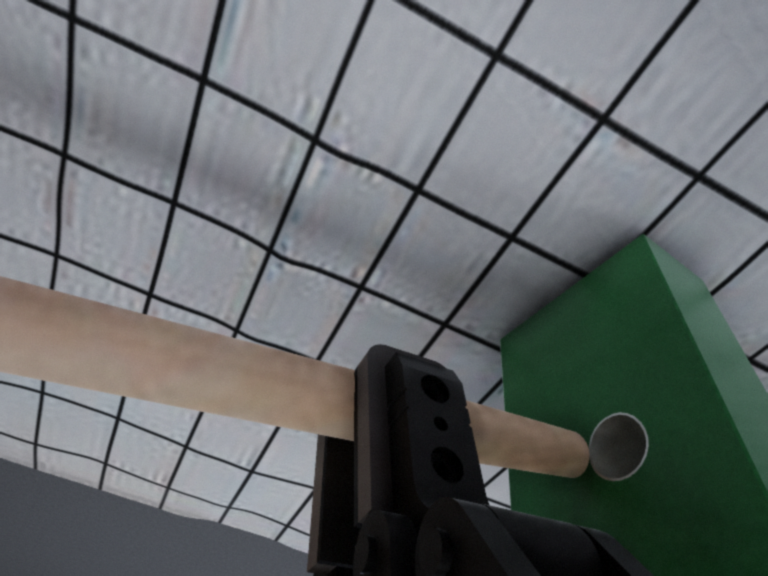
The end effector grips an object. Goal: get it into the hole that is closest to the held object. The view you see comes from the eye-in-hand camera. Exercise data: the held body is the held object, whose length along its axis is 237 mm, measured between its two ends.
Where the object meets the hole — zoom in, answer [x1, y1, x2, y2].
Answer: [440, 330, 660, 550]
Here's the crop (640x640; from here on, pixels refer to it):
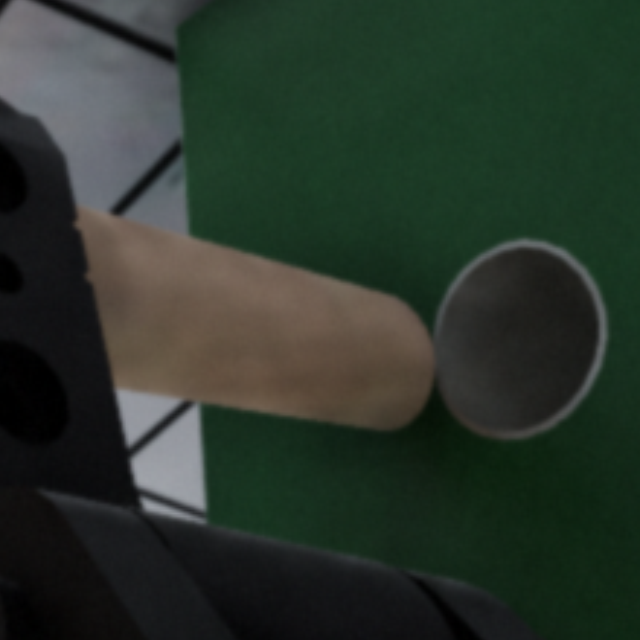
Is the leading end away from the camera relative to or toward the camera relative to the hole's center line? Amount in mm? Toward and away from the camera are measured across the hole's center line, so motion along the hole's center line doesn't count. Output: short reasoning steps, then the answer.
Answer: Leading end at (390, 362), hole at (513, 336)
Gap along the axis ≈ 2.8 mm
Pushed straight in, it lands at (411, 374)
Its miss has a component of 72.7 px away from the camera
Scale that way ≈ 8.74 px/mm
Offset = 72.7 / 8.74 = 8.3 mm
Answer: away, 8.3 mm
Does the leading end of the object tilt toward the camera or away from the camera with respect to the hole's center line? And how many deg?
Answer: away, 5°
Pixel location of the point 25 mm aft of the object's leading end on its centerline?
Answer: (182, 314)
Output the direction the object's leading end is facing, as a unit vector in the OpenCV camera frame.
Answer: [0.88, 0.30, 0.37]
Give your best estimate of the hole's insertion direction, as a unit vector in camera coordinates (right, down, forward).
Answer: [0.82, 0.50, 0.28]
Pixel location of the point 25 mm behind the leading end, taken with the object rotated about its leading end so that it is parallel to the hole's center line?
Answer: (192, 251)
